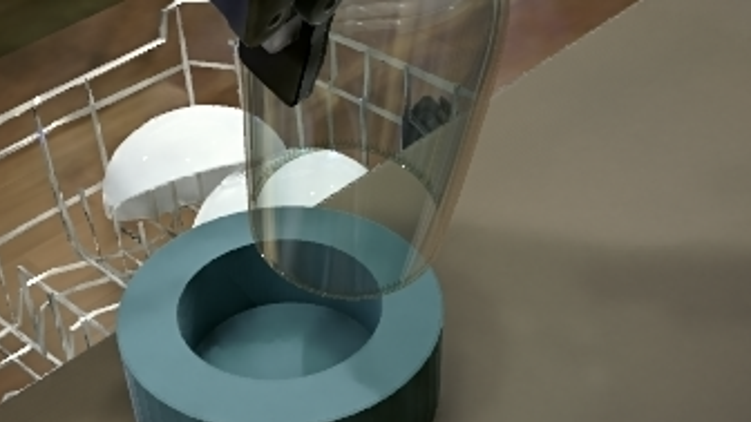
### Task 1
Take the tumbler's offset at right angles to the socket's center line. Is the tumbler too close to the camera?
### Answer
No.

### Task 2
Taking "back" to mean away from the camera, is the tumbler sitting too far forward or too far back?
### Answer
too far back

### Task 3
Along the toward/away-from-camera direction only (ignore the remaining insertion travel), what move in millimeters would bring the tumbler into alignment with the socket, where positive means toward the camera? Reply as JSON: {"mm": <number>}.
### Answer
{"mm": 5.5}

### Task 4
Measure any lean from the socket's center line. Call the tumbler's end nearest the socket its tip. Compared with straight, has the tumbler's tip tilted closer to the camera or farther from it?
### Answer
Farther from the camera.

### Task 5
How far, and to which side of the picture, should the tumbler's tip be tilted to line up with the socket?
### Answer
5.5° to the right

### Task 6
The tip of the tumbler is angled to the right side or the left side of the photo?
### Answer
It is angled to the left side.

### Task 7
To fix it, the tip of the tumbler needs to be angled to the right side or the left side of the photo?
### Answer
It needs to be angled to the right side.

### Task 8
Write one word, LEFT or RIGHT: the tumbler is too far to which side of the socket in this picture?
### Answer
RIGHT

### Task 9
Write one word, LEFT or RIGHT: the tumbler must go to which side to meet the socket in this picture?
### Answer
LEFT
